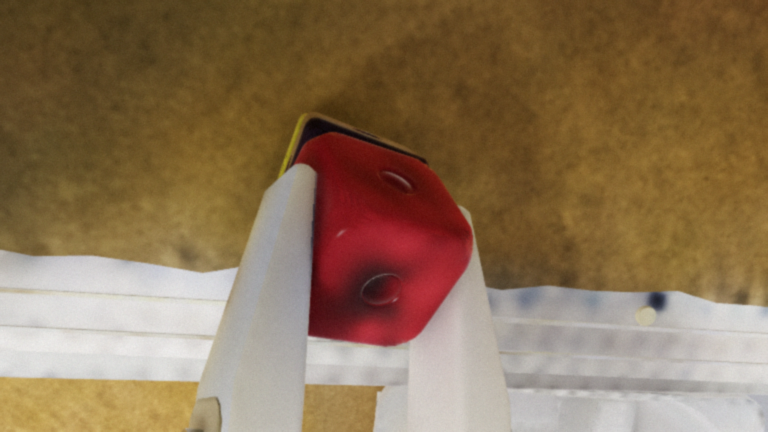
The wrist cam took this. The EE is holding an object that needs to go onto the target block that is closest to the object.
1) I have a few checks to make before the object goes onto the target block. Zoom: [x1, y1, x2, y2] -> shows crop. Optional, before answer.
[140, 70, 450, 380]
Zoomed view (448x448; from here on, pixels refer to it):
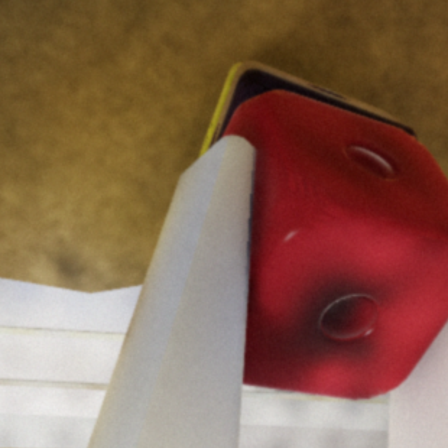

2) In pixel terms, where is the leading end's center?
(296, 184)

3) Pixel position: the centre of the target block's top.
(302, 191)

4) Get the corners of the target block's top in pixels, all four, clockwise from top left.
(246, 70), (421, 137), (354, 304), (182, 246)

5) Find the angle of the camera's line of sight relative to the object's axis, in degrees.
38°

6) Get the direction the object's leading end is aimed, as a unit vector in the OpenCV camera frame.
[-0.28, -0.59, 0.75]

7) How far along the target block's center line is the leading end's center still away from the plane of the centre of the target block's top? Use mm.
Can't tell exactly when looking along the axis: roughly 3 to 20 mm. A look from the side would settle it.

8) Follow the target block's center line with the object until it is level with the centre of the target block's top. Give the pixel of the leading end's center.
(291, 172)

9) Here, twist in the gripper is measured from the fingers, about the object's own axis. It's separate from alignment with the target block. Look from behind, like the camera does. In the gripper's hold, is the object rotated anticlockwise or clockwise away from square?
It's rotated clockwise by 2 degrees.

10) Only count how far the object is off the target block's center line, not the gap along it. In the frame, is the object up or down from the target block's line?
It's up from the line in the frame.

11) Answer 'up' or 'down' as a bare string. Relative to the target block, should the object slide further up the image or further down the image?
down

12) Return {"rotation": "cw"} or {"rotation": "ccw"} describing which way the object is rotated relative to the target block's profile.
{"rotation": "cw"}

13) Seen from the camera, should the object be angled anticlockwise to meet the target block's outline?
Yes

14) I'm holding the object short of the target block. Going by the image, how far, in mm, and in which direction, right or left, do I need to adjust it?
2 mm, right

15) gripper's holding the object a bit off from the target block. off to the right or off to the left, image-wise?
to the left

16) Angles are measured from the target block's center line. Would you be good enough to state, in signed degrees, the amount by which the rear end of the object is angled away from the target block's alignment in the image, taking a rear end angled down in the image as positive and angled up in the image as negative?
+25°

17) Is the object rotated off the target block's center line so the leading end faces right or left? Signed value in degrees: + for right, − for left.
-9

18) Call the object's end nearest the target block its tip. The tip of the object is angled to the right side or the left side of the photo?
It is angled to the left side.
